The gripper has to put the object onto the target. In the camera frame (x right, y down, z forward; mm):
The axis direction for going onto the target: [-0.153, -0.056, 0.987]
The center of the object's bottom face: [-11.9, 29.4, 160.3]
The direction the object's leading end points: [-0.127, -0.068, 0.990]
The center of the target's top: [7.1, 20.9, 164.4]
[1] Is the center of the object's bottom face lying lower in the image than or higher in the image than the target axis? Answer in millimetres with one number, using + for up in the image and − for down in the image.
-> -8
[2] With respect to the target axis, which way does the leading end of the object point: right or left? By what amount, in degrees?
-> right, 1.5°
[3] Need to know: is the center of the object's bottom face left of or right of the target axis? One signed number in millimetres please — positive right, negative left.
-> -19
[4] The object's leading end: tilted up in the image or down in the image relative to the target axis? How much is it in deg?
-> up, 0.7°
